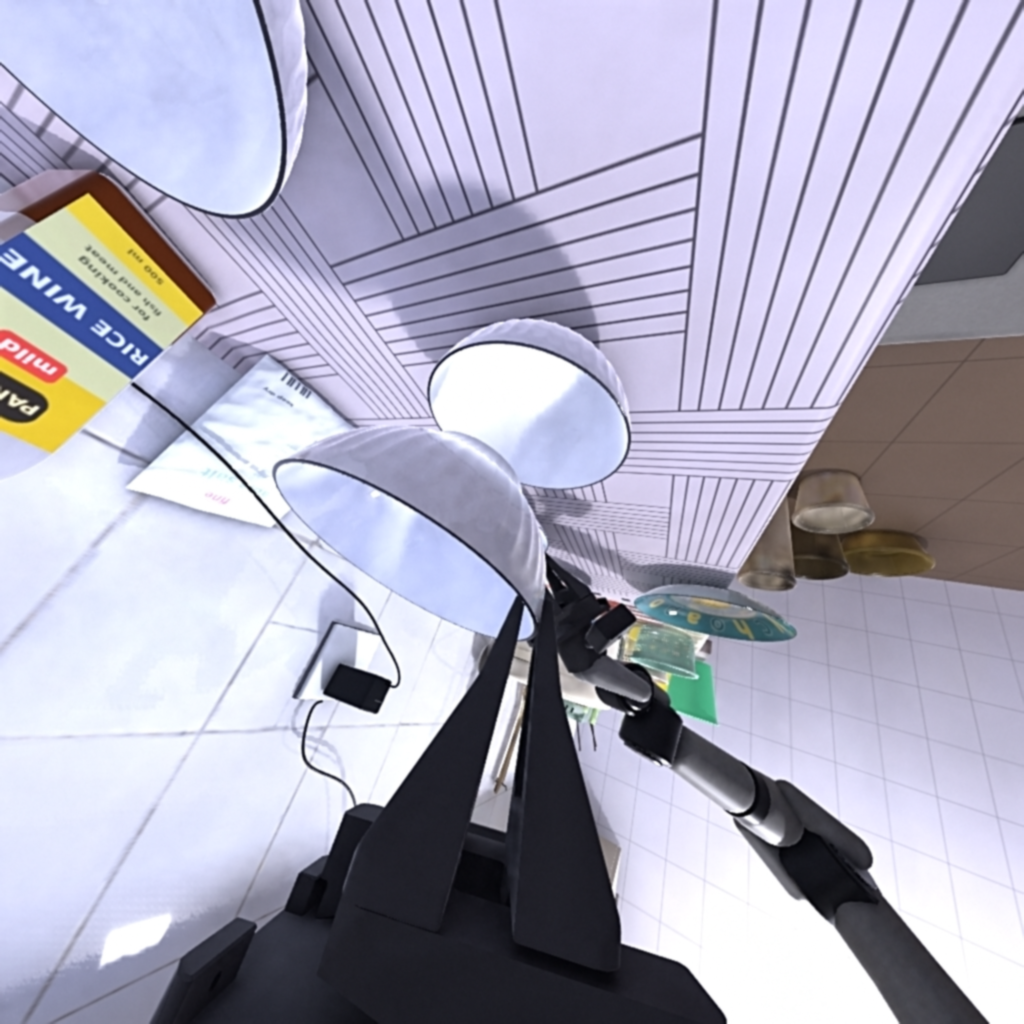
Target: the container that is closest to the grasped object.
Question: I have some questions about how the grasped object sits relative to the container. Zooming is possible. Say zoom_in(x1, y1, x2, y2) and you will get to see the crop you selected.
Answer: zoom_in(220, 240, 770, 790)
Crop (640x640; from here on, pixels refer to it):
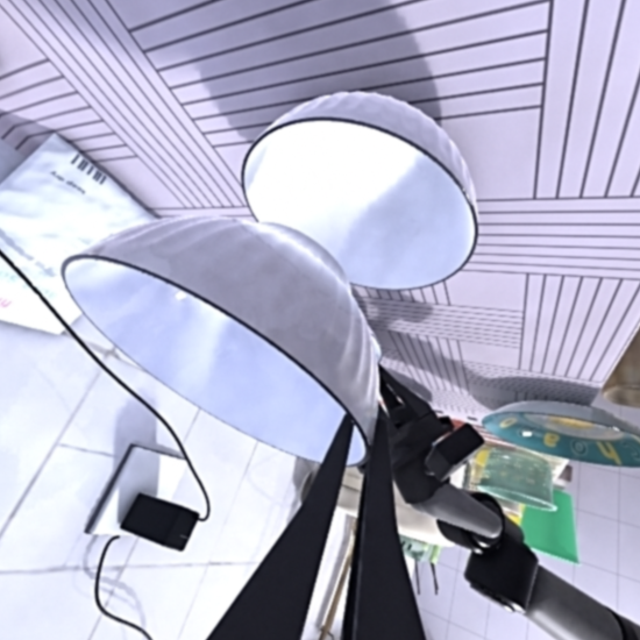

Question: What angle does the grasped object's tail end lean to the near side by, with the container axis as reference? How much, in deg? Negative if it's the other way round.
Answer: 7

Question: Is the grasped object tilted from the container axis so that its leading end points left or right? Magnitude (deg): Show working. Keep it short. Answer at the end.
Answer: Leading end at x=293, y=274
50 mm back along its center line: x=224, y=370
If it were straight, that would be at x=246, y=385
The difference has a component of 23.8 px left
At about 2.78 px/mm, that's 23.8 / 2.78 = 8.6 mm
Its tail end leans asin(8.6 / 50) = 10° that way, so its leading end points right
Answer: Right, 10 deg

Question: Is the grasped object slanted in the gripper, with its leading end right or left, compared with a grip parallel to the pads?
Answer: Right

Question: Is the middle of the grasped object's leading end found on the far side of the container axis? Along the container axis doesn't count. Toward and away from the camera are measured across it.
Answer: No

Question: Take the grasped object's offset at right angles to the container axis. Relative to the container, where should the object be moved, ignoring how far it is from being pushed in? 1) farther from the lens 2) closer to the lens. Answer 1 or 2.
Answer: 1

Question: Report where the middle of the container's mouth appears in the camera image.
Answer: x=353, y=225

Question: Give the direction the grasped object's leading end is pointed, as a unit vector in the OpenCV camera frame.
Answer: [0.43, -0.74, 0.52]

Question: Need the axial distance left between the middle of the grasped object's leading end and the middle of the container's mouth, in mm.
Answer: 40.8 mm

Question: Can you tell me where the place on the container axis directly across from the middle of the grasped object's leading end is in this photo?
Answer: x=326, y=296

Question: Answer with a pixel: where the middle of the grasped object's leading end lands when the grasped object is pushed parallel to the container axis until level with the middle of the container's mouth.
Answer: x=324, y=202
